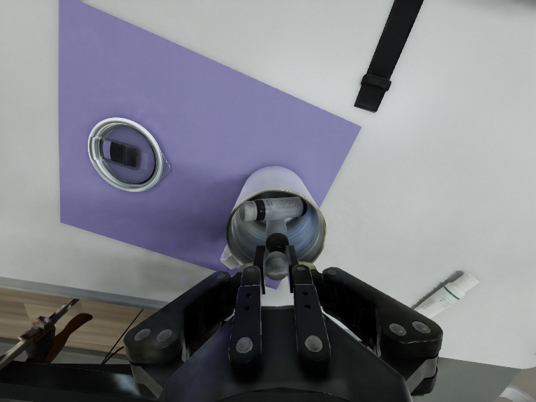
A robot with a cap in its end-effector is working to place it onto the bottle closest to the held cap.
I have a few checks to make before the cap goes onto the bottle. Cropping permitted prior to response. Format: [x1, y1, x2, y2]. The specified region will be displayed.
[220, 220, 320, 320]
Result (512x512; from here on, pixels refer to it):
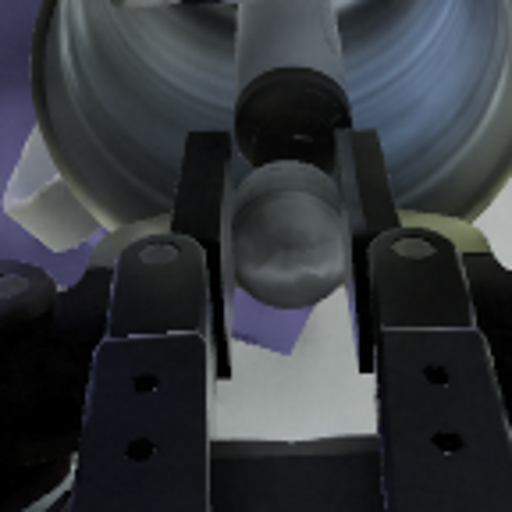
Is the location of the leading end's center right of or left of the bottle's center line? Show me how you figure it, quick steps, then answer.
Leading end at (288, 217), bottle at (295, 158)
Gap along the axis ≈ 13.7 mm
Pushed straight on, it lands at (286, 171)
Its miss has a component of 9.7 px left
Scale that way ≈ 5.22 px/mm
Offset = 9.7 / 5.22 = 1.9 mm
Final answer: Left
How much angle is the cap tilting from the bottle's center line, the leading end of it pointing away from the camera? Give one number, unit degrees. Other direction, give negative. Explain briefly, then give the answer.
If it were straight, the cap would be seen about 38° from end-on
It's seen about 23° from end-on
Its rear end leans 38 - 23 = 15° closer to the camera, so its leading end points farther from the camera
Final answer: 15
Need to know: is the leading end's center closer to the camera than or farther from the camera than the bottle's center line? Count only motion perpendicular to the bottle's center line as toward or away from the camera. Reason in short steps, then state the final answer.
Leading end at (288, 217), bottle at (295, 158)
Gap along the axis ≈ 13.7 mm
Pushed straight on, it lands at (286, 171)
Its miss has a component of 12.4 px farther from the camera
Scale that way ≈ 4.4 px/mm
Offset = 12.4 / 4.4 = 2.8 mm
Final answer: Farther
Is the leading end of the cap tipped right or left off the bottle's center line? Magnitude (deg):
0 degrees
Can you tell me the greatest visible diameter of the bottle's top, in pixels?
84 px
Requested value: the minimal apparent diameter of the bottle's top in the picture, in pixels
71 px
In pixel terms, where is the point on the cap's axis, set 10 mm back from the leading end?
(289, 242)
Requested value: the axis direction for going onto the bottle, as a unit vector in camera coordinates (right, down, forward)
[0.01, -0.35, 0.94]
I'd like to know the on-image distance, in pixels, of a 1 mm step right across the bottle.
5.2
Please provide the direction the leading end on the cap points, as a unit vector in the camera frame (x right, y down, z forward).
[0.03, -0.09, 1.00]
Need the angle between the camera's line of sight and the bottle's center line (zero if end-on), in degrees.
35 degrees
